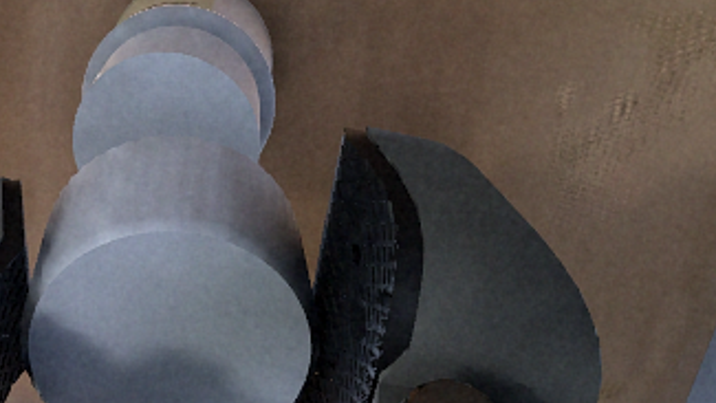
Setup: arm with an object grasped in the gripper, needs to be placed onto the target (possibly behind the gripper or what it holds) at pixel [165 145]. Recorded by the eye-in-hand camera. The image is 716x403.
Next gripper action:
Swing the object's tail end 5 degrees left and 5 degrees towards the camera, pivoting on its leading end. Move the object 5.0 mm left and 5.4 mm towards the camera. Then push it straight on.
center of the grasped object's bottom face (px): x=172, y=252
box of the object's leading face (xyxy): [45, 135, 301, 355]
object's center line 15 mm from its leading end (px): x=170, y=312
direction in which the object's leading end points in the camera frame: [0.01, -0.48, 0.88]
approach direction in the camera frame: [0.07, -0.39, 0.92]
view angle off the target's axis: 19 degrees
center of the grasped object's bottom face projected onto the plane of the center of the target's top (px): x=187, y=181
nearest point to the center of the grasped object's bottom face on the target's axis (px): x=146, y=210
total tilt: 7 degrees
